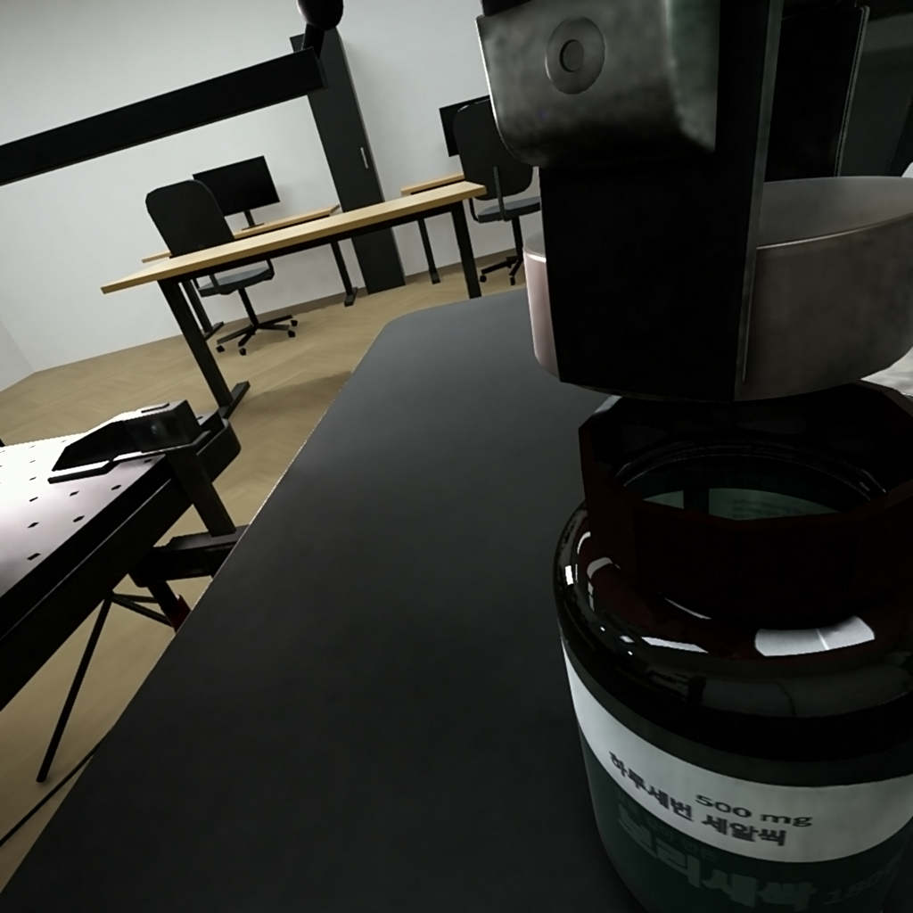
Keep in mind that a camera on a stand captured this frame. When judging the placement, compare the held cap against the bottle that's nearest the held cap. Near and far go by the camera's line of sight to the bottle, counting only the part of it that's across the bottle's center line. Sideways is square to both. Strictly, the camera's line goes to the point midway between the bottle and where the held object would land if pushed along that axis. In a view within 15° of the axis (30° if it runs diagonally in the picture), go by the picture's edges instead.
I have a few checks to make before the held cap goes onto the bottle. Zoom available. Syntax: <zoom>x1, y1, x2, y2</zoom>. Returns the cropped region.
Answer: <zoom>403, 110, 913, 620</zoom>
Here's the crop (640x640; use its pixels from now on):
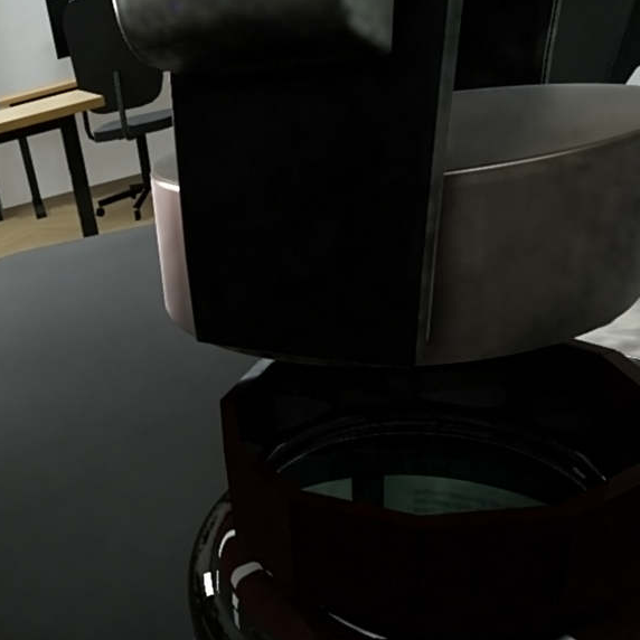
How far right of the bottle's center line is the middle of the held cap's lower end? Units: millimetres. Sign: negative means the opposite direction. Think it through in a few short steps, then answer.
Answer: Lower end at [374, 277], bottle at [419, 399]
Gap along the axis ≈ 11.1 mm
Pushed straight on, it lands at [374, 354]
Its miss has a component of 45.6 px left
Scale that way ≈ 8.59 px/mm
Offset = 45.6 / 8.59 = 5.3 mm
Answer: -5.3
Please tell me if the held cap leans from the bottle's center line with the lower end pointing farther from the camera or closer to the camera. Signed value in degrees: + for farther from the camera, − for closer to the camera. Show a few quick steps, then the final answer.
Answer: Lower end at [374, 277]
10 mm back along its center line: [378, 198]
If it were straight, that would be at [374, 199]
The difference has a component of 0.5 px farther from the camera
At about 2.18 px/mm, that's 0.5 / 2.18 = 0.2 mm
Its back end leans asin(0.2 / 10) = 1° that way, so its lower end points closer to the camera
Answer: -1
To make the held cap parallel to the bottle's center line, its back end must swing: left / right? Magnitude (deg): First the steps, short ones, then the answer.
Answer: Lower end at [374, 277]
10 mm back along its center line: [378, 198]
If it were straight, that would be at [374, 199]
The difference has a component of 4.1 px right
At about 8.99 px/mm, that's 4.1 / 8.99 = 0.5 mm
Its back end leans asin(0.5 / 10) = 3° that way, so its lower end points left
Answer: 3° left
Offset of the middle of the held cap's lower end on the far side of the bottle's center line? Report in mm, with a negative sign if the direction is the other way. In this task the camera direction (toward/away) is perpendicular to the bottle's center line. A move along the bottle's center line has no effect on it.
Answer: +12.9
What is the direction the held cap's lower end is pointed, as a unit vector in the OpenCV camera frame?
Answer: [0.17, 0.86, 0.49]
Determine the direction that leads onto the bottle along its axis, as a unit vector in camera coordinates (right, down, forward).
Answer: [0.22, 0.85, 0.48]
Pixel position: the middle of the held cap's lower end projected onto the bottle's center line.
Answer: [422, 314]
